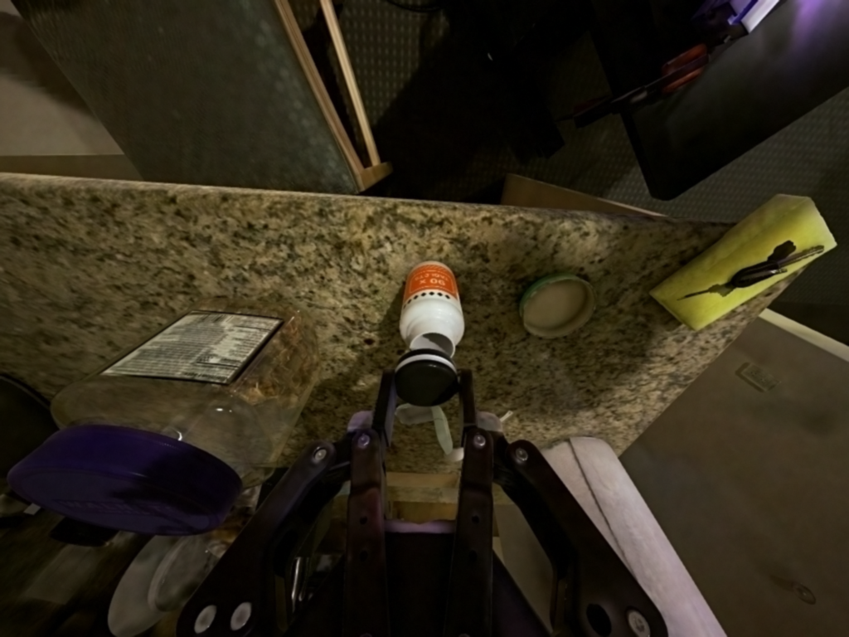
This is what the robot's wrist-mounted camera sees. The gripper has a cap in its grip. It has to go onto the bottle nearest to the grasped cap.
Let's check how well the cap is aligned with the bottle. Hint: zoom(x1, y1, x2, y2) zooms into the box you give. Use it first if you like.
zoom(360, 290, 470, 400)
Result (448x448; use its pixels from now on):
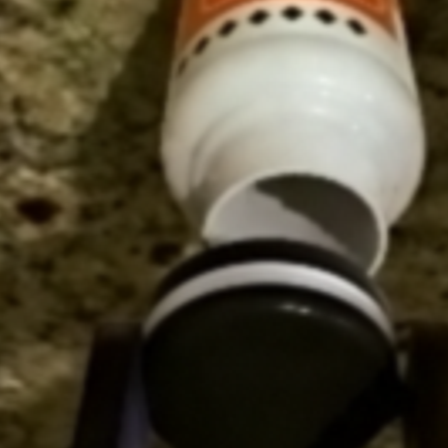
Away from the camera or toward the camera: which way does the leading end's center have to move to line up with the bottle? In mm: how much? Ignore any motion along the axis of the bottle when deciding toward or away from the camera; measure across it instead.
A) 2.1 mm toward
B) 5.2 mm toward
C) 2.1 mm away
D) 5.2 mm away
B
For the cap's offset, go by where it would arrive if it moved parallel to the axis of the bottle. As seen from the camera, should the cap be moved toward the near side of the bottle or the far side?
near
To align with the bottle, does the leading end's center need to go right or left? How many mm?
right, 4.7 mm
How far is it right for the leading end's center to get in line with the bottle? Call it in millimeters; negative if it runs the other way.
+4.7
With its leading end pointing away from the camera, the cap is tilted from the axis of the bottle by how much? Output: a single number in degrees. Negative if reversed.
-1
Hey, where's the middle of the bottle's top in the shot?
[294, 241]
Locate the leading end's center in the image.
[267, 329]
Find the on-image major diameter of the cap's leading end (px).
249 px
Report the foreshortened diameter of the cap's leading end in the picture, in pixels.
174 px
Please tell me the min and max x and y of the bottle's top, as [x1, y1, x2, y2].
[202, 167, 387, 308]
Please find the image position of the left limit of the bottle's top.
[202, 241]
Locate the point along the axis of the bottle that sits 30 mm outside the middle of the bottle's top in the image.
[298, 379]
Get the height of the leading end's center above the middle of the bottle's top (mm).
15.2 mm
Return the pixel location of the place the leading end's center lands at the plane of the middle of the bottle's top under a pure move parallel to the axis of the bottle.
[268, 264]
